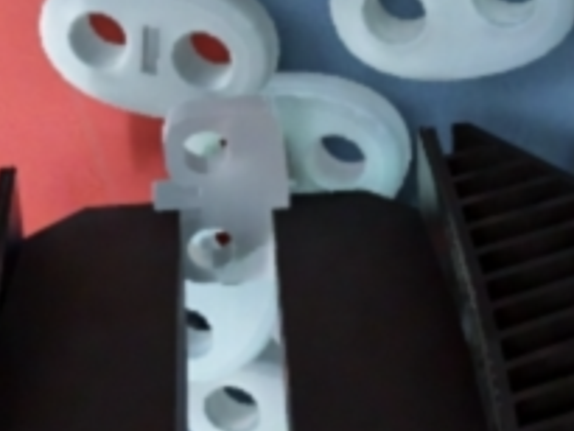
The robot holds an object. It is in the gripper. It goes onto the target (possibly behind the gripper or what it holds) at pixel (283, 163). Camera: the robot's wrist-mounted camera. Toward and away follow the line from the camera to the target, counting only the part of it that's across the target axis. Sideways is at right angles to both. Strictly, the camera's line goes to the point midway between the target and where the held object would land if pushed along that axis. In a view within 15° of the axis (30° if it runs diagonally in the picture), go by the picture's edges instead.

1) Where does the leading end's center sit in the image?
(220, 182)
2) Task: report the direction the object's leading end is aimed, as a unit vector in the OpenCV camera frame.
[-0.07, -0.42, 0.91]
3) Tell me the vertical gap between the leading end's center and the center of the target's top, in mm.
4.5 mm
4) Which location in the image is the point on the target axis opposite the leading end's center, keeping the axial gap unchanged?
(270, 187)
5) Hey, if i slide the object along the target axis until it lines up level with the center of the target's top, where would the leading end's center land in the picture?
(234, 158)
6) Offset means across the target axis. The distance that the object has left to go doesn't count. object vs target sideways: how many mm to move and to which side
4.3 mm, right
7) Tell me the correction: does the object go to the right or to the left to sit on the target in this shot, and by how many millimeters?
To the right, 4.3 millimeters
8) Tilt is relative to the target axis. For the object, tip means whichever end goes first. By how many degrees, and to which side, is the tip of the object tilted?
17° to the left
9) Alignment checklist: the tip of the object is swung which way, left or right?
left
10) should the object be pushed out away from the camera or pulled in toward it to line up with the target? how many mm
pulled in toward the camera, 2.1 mm
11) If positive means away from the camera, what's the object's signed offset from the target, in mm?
+2.1 mm
